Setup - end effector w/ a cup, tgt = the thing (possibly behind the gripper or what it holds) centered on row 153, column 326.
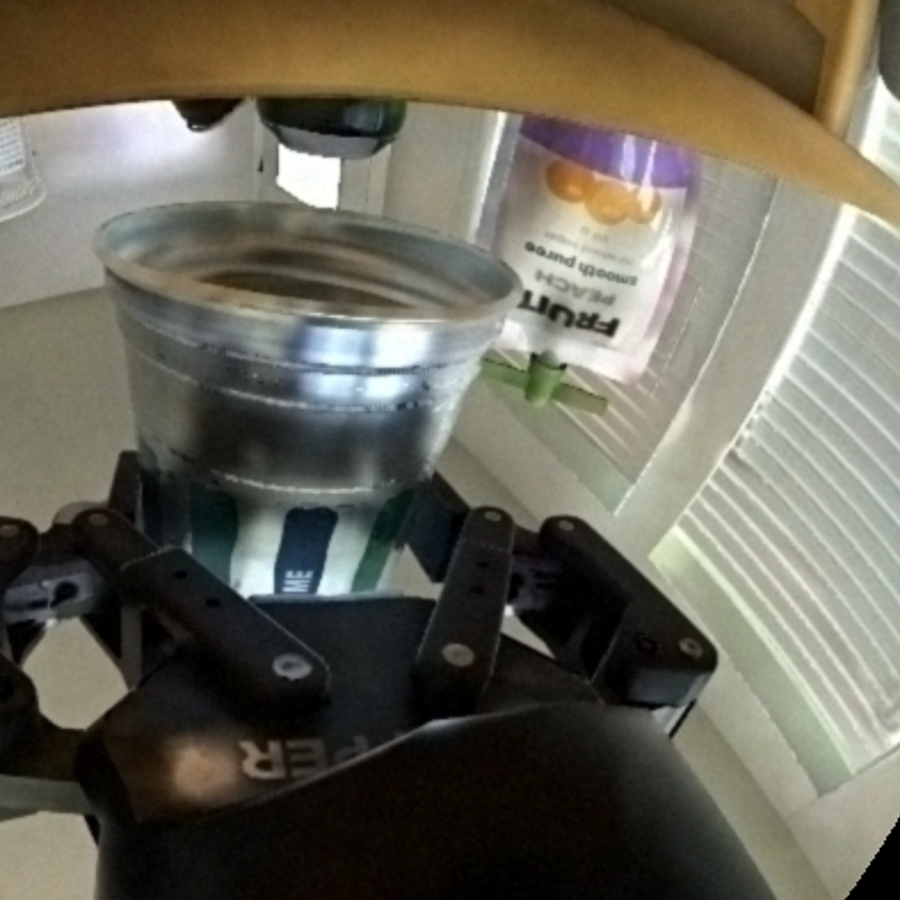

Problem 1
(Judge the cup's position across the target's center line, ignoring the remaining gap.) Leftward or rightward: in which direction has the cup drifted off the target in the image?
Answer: Leftward

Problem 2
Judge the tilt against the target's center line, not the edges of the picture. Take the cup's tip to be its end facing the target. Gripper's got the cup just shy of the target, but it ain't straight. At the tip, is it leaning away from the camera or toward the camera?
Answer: Away
